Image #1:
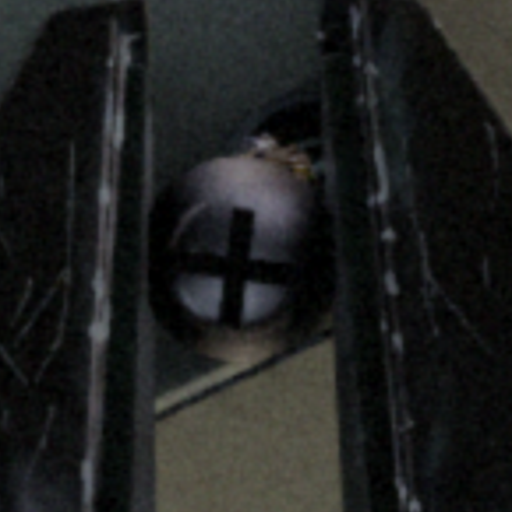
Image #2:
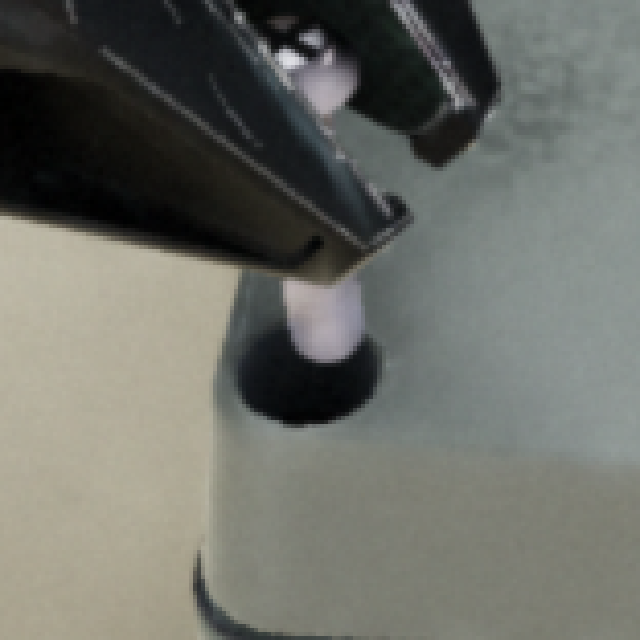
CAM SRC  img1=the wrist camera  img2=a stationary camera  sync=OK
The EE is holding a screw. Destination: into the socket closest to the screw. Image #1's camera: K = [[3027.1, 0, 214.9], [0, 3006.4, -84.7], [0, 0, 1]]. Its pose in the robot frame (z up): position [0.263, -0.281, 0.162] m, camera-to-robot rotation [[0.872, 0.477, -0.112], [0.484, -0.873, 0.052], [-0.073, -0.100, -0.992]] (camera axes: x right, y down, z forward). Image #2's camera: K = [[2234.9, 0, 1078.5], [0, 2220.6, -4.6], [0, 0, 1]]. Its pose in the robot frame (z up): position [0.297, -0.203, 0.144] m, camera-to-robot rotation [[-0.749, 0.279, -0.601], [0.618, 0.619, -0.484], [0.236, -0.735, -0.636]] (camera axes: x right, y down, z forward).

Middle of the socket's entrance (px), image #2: (309, 367)
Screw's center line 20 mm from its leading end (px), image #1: (242, 250)
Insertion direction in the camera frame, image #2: [-0.24, 0.73, 0.64]
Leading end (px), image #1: (268, 180)
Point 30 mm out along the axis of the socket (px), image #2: (319, 4)
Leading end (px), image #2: (329, 342)
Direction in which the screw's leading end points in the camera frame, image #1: [0.06, -0.04, 1.00]
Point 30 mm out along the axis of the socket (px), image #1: (272, 175)
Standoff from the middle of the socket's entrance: 0.7 mm
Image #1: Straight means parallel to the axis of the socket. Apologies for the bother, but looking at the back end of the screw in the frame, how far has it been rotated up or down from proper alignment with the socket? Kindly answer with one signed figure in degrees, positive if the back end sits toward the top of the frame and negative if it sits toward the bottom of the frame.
-8°
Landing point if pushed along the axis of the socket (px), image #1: (269, 181)
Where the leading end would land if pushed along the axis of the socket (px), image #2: (329, 349)
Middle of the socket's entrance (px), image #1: (310, 185)
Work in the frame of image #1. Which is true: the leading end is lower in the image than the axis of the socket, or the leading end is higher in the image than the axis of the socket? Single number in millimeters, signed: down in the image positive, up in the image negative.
-0.2
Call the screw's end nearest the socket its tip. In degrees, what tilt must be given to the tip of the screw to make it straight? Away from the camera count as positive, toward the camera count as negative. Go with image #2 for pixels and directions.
+4°
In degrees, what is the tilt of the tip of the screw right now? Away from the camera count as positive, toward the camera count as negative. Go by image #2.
-4°
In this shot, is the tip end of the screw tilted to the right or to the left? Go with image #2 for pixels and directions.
It's tilted to the right.
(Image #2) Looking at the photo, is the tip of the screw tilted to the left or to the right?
To the right.
